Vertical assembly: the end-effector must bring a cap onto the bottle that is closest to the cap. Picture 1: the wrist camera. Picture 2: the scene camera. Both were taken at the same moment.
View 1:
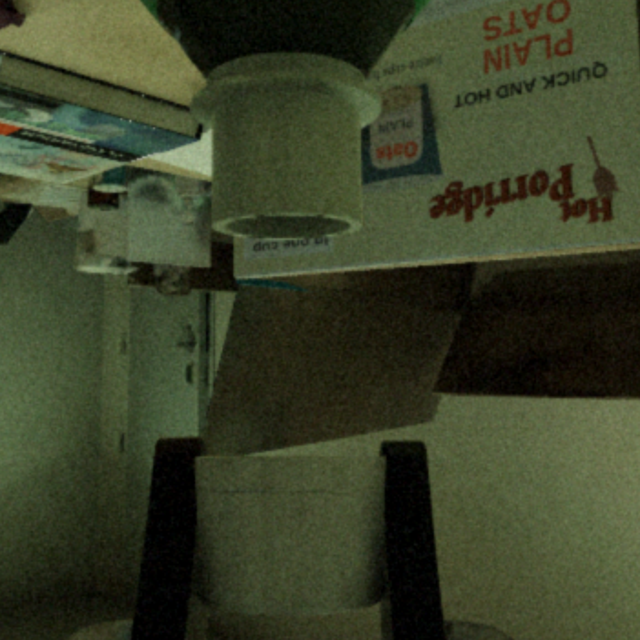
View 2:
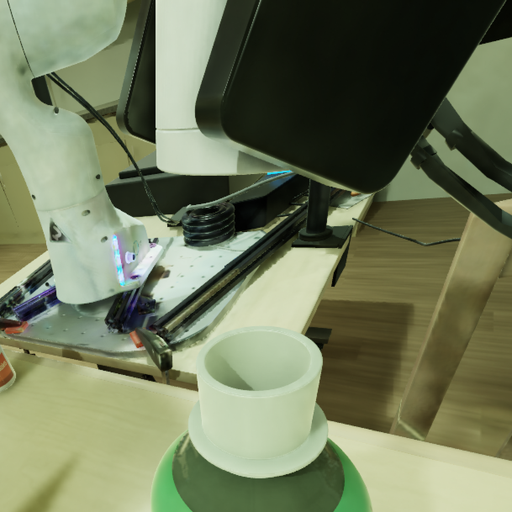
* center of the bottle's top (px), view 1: (287, 228)
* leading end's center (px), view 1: (290, 455)
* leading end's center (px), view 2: (262, 154)
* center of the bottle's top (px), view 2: (255, 357)
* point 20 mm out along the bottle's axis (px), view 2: (258, 267)
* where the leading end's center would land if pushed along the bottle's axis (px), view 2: (255, 357)
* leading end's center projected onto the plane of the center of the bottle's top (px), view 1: (288, 228)
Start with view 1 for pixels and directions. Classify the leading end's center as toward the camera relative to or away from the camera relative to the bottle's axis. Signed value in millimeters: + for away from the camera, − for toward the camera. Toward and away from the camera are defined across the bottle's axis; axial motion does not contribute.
0
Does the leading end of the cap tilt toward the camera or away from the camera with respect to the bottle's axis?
away
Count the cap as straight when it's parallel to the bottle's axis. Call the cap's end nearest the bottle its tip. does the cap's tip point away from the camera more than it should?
yes
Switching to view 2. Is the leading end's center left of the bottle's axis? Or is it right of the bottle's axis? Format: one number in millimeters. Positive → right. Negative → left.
0
